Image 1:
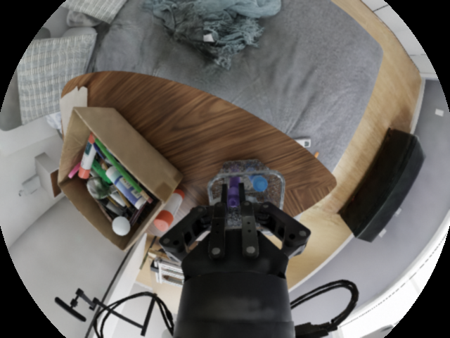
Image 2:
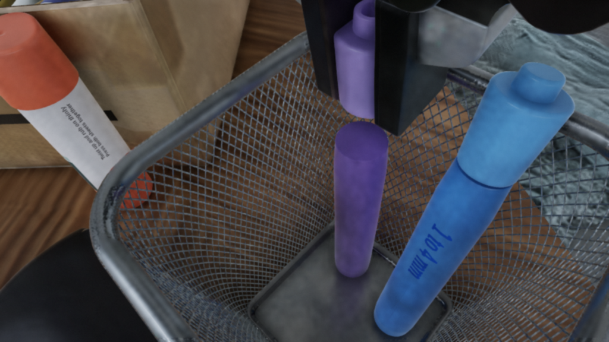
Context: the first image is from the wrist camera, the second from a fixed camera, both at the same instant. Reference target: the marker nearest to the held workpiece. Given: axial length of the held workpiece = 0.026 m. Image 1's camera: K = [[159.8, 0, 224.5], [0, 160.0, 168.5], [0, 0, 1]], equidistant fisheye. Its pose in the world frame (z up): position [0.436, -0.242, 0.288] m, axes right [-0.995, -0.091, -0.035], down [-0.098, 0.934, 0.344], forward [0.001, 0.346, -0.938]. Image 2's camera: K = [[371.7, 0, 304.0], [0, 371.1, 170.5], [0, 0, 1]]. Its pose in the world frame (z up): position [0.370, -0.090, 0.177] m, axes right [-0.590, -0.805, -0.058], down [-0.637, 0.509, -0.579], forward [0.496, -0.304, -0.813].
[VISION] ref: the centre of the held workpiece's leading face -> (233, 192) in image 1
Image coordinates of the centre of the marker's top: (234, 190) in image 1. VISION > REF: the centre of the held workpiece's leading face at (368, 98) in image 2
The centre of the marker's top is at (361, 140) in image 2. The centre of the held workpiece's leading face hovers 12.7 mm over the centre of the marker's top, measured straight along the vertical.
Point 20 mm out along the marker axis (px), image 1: (235, 197)
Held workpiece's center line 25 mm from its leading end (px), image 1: (233, 202)
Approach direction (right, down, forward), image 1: [0.04, -0.34, 0.94]
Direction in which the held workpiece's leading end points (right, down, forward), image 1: [0.06, -0.36, 0.93]
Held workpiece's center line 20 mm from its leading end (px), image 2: (373, 33)
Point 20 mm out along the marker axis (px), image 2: (367, 88)
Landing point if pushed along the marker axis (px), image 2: (365, 130)
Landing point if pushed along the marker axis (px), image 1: (233, 187)

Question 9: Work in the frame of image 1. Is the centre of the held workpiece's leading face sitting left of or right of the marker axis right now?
Left

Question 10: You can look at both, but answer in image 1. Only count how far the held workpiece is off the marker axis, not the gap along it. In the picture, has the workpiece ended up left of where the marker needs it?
Yes

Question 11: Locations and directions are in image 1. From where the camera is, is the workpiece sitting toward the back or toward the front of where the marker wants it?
front

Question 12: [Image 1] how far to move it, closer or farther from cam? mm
farther, 3.7 mm

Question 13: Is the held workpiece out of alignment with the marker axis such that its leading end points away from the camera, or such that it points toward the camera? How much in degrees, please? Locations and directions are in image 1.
Toward, 1°
